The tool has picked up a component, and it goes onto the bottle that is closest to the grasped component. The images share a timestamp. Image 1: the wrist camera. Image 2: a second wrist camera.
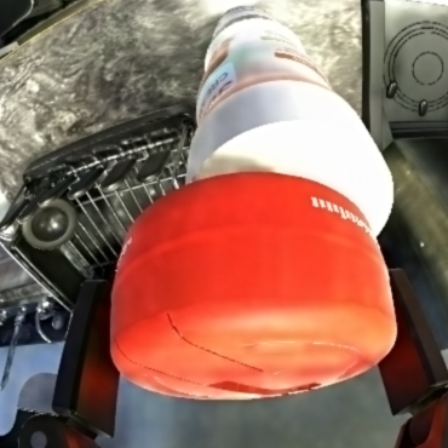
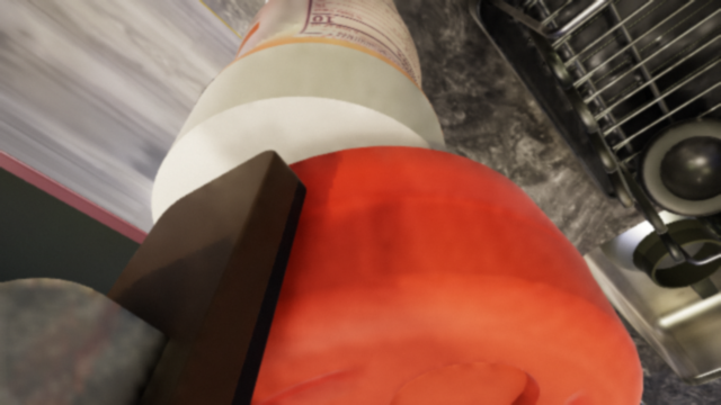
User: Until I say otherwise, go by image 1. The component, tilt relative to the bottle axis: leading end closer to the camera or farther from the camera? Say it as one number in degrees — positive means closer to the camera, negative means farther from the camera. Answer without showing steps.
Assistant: 5
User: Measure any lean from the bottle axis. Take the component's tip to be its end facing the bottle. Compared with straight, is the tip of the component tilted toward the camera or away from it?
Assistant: The tip is tilted 5° toward the camera.
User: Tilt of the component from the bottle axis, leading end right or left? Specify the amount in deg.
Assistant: 1° right
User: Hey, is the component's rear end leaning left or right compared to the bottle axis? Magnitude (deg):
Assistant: 1° left
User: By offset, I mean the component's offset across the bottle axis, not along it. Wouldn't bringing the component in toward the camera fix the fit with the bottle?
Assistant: Yes
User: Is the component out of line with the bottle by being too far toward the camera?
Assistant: No
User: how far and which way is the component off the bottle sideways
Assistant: 15 mm left
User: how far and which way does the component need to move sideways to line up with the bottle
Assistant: 15 mm right
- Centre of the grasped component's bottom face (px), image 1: (247, 270)
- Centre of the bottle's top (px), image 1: (290, 222)
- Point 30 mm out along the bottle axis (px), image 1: (308, 307)
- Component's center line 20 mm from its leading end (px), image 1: (252, 334)
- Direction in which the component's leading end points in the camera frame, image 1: [-0.10, -0.86, 0.50]
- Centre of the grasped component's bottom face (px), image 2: (374, 298)
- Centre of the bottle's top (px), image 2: (310, 235)
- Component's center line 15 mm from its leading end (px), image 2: (384, 360)
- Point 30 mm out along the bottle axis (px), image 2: (295, 357)
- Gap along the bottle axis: 12 mm
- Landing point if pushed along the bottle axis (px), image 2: (372, 258)
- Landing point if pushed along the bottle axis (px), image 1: (245, 241)
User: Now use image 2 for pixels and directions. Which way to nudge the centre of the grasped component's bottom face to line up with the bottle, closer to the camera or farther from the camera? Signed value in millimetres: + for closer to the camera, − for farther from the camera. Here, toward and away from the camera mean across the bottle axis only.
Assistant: 7
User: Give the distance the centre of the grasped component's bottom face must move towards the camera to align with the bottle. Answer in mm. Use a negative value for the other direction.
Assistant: 7
